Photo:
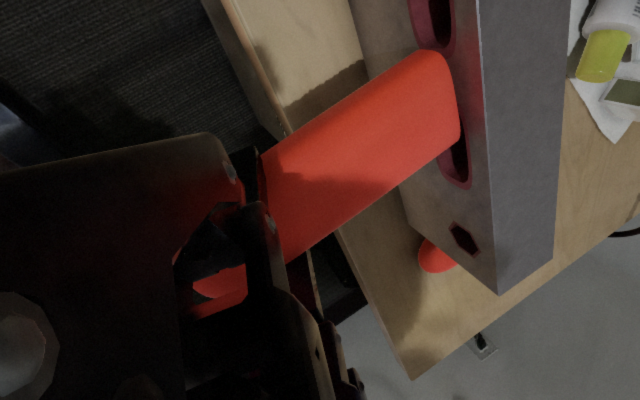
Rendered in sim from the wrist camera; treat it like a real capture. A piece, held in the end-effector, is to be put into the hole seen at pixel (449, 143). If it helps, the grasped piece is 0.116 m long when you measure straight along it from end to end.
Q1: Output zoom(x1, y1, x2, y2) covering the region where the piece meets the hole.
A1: zoom(170, 0, 490, 320)
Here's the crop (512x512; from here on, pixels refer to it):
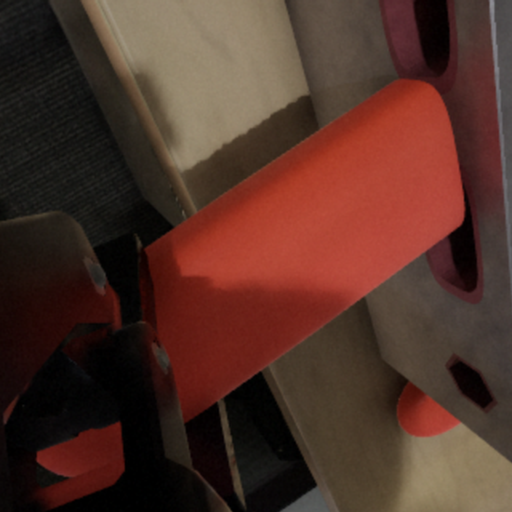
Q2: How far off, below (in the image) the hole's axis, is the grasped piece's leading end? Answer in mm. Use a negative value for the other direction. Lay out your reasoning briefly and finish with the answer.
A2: Leading end at x=428, y=157, hole at x=447, y=229
Gap along the axis ≈ 4.4 mm
Pushed straight in, it lands at x=442, y=148
Its miss has a component of 71.3 px toward the top of the picture
Scale that way ≈ 3.8 px/mm
Offset = 71.3 / 3.8 = 18.8 mm
So: -18.8
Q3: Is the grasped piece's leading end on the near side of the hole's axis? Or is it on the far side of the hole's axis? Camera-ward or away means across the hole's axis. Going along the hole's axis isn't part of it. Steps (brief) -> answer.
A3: Leading end at x=428, y=157, hole at x=447, y=229
Gap along the axis ≈ 4.4 mm
Pushed straight in, it lands at x=442, y=148
Its miss has a component of 37.1 px to the near side
Scale that way ≈ 2.22 px/mm
Offset = 37.1 / 2.22 = 16.7 mm
So: near side
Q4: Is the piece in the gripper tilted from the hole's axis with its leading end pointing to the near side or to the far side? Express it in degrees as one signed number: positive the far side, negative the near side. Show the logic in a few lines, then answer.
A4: If it were straight, the piece would be seen about 57° from end-on
It's seen about 57° from end-on
Its back end leans 57 - 57 = 0°
So: 0
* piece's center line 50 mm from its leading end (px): x=267, y=269
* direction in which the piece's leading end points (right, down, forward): [0.81, -0.57, 0.16]
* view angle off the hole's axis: 59°
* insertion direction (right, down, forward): [0.85, -0.51, 0.16]
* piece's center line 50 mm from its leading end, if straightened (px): x=258, y=256
